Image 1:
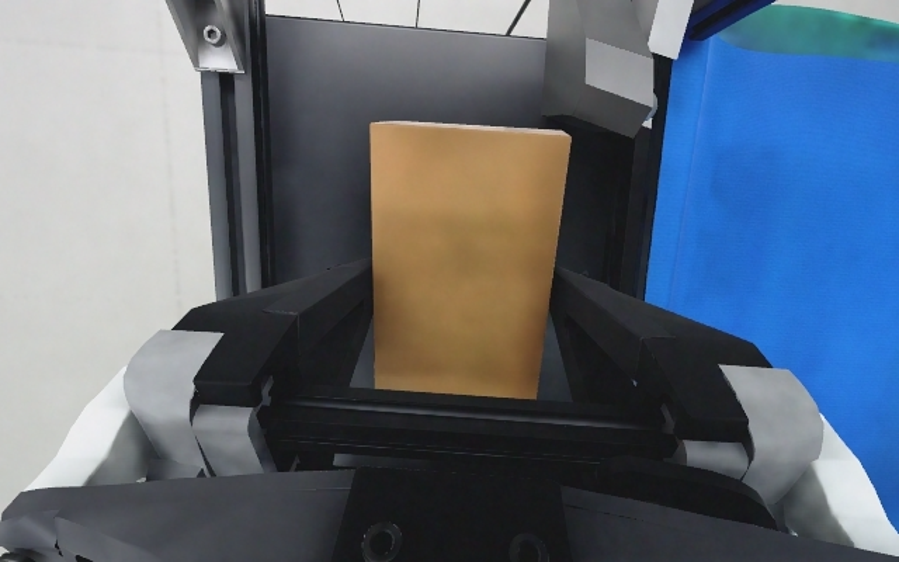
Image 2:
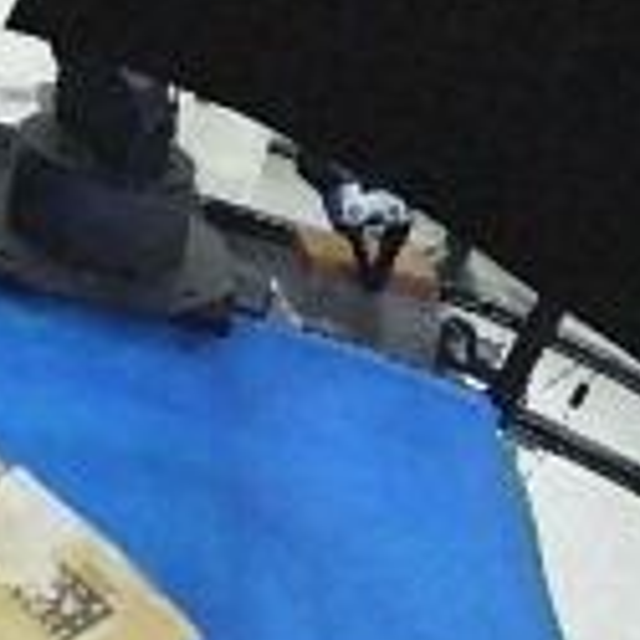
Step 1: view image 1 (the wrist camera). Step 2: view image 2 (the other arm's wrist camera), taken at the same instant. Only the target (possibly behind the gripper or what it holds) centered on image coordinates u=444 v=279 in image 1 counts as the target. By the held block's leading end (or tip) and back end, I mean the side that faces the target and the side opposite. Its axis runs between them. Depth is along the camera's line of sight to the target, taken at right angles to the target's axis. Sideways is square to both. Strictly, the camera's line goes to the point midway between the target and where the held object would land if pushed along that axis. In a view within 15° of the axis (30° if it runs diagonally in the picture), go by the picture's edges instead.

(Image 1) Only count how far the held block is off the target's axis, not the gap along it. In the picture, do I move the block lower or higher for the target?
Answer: Move it lower in the picture.
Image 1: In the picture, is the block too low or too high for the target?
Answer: It's too high in the picture.
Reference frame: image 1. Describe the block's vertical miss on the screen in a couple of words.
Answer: Too far up
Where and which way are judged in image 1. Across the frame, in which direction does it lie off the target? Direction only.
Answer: right
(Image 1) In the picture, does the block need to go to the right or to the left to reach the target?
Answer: It needs to go to the left.
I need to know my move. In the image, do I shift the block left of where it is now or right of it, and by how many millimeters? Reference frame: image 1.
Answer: Left of it, 7.3 mm
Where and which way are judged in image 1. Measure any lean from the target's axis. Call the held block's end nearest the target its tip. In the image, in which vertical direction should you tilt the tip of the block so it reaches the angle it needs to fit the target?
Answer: Down
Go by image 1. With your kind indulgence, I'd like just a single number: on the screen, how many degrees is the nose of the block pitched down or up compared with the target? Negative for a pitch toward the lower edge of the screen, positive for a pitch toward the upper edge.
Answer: +9°
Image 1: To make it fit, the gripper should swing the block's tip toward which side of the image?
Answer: Left
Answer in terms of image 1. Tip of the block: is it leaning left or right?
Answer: Right.
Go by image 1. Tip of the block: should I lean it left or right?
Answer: Left.
